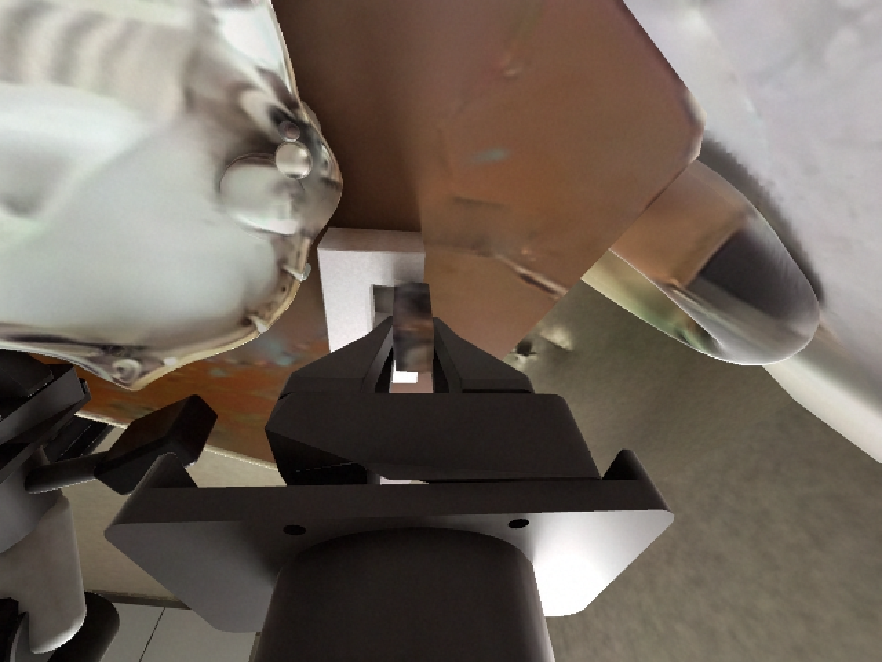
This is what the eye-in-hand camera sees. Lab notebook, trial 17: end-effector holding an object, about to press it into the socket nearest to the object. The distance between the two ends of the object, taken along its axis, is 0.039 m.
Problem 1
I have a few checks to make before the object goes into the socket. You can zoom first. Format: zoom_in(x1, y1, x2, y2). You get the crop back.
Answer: zoom_in(340, 250, 480, 390)
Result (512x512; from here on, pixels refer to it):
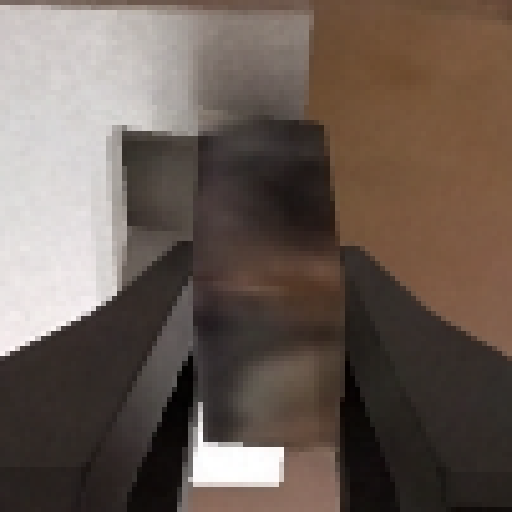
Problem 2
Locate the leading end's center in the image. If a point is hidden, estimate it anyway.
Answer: [261, 201]
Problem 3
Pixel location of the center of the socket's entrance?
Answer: [185, 227]
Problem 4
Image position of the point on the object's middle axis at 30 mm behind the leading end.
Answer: [269, 312]
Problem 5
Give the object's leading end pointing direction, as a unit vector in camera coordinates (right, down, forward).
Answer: [-0.11, -0.53, 0.84]
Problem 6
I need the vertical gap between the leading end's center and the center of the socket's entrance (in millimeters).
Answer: 1 mm
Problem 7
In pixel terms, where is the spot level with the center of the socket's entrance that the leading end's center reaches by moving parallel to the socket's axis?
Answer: [261, 197]
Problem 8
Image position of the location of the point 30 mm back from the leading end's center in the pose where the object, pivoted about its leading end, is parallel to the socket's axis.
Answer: [268, 319]
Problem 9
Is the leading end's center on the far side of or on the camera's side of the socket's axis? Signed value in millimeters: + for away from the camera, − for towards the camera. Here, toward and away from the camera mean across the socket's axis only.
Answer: -5
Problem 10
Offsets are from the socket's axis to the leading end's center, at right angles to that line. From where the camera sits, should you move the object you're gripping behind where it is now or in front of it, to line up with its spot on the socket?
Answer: Behind
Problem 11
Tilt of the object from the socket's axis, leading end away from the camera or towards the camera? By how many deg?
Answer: Away, 2°
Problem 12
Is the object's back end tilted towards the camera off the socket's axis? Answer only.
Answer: Yes
